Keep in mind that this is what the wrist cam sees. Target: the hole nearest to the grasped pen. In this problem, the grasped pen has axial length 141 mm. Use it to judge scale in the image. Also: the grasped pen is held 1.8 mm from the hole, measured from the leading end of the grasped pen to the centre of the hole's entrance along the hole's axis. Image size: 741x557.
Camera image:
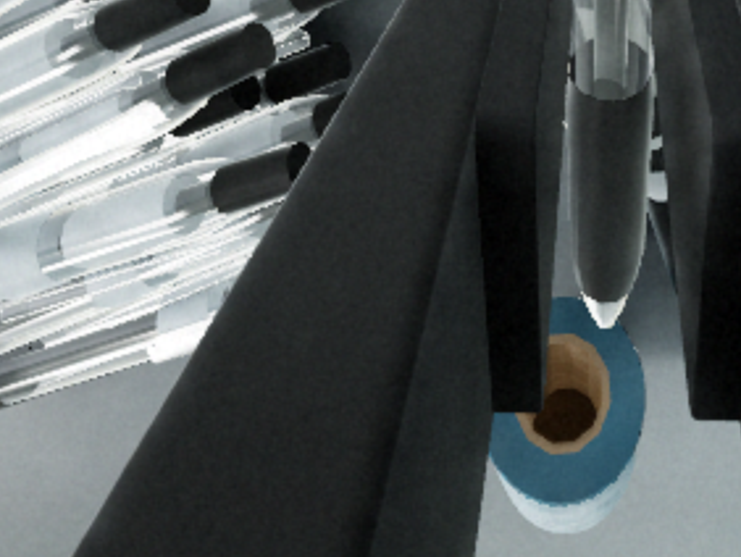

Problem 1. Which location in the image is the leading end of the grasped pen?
(604, 321)
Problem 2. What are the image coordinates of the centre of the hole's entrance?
(562, 390)
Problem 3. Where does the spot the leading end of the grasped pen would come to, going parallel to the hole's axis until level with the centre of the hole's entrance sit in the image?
(604, 325)
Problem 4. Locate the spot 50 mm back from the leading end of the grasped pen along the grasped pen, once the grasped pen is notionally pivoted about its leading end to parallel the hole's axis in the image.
(610, 184)
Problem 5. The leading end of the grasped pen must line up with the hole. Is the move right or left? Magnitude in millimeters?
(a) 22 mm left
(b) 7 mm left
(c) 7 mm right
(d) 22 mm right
b
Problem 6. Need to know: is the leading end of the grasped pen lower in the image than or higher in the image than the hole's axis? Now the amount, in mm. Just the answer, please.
higher, 8 mm
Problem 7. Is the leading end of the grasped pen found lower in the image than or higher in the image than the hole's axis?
higher
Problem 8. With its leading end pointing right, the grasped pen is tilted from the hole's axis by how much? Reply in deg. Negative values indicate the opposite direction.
0
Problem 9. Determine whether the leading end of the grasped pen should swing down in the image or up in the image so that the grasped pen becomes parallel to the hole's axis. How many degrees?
up, 11°
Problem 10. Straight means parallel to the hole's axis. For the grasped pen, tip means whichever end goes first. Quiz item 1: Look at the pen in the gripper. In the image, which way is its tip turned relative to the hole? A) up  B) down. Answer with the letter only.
B
